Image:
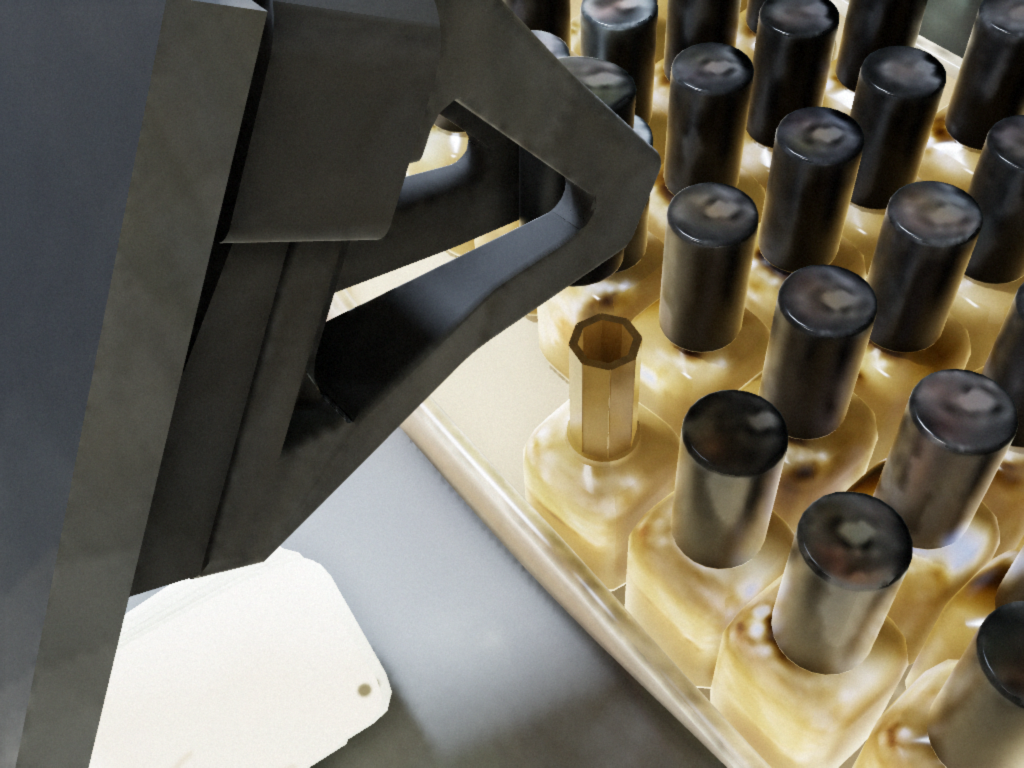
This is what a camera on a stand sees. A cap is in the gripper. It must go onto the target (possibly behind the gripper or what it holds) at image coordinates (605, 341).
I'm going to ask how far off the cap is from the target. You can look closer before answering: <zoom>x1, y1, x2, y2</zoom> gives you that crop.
<zoom>470, 180, 710, 420</zoom>
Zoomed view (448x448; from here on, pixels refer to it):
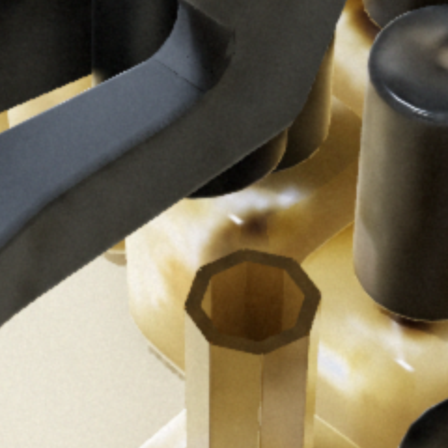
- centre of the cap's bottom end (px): (189, 143)
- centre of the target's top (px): (252, 301)
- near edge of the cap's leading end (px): (188, 205)
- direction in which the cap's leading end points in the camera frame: [0.00, 0.72, 0.70]
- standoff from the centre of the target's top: 16 mm
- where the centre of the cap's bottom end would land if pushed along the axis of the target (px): (191, 271)
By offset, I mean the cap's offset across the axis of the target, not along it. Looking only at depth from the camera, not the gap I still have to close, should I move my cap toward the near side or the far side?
Toward the near side.
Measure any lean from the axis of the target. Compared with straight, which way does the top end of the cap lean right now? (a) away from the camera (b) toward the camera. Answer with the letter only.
a
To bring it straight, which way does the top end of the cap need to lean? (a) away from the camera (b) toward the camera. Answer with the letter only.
b
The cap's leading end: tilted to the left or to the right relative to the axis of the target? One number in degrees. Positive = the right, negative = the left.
-2.2
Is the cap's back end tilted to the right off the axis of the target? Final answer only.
yes
